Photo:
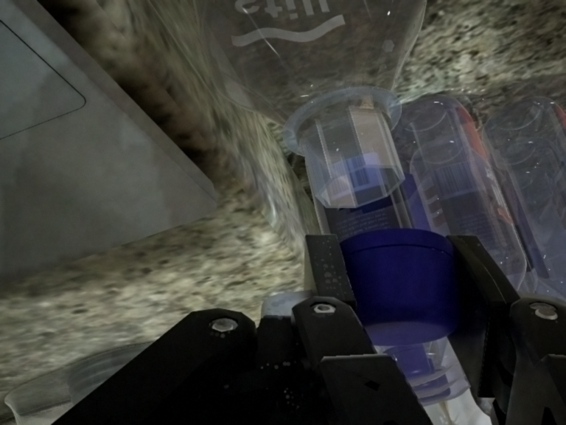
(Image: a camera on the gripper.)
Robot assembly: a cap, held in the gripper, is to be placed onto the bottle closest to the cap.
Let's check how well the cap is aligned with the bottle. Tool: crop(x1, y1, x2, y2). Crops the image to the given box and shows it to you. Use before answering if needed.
crop(250, 120, 500, 370)
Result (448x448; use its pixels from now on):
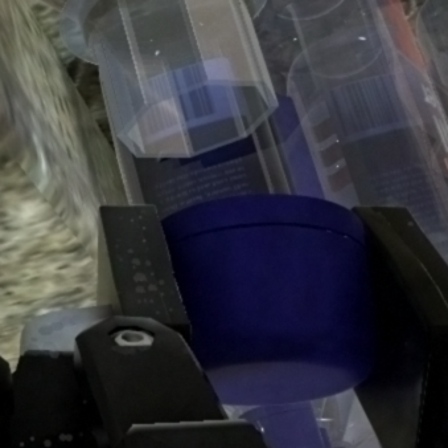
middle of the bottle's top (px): (198, 121)
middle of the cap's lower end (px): (253, 235)
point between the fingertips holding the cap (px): (244, 277)
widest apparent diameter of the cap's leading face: 217 px
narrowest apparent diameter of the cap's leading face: 78 px
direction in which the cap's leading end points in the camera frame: [-0.01, -0.91, 0.42]
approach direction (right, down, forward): [-0.20, -0.88, 0.42]
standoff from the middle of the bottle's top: 19.1 mm
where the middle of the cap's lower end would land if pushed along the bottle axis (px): (217, 114)
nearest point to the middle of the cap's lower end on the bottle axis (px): (233, 242)
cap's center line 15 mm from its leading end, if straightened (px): (284, 340)
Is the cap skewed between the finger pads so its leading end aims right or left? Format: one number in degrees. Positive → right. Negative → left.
0
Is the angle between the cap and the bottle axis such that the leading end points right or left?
right
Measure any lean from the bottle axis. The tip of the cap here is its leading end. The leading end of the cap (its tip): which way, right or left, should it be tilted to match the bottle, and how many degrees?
Left, 11°
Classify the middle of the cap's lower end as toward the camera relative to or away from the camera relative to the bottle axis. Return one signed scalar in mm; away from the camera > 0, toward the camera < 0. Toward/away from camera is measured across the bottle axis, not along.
-0.4
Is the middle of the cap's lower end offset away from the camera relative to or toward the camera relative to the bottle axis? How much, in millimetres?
0.4 mm toward
